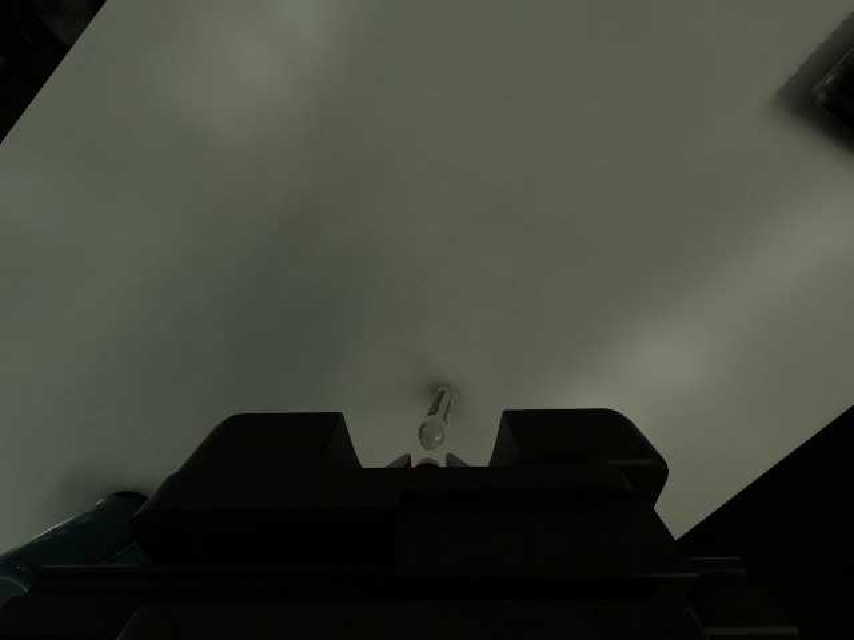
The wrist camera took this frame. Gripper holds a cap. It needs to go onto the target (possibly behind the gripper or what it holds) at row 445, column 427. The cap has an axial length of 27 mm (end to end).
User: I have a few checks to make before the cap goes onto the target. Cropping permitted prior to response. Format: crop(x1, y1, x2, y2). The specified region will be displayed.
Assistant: crop(370, 380, 510, 520)
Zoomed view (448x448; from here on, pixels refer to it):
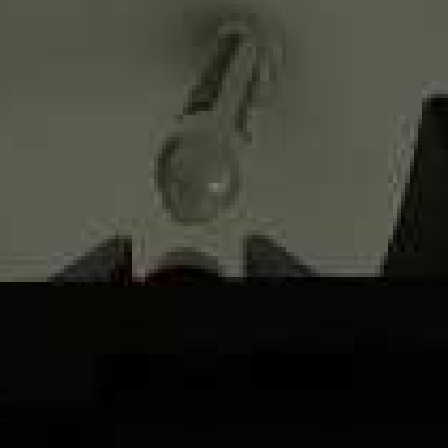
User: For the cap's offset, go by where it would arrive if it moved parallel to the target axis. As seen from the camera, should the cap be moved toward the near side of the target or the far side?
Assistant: near
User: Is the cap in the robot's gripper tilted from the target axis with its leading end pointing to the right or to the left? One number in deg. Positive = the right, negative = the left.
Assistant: 0
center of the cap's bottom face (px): (188, 297)
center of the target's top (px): (186, 208)
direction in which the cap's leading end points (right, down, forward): [0.07, 0.21, 0.98]
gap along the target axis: 18.6 mm
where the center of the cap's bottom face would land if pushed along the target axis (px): (201, 243)
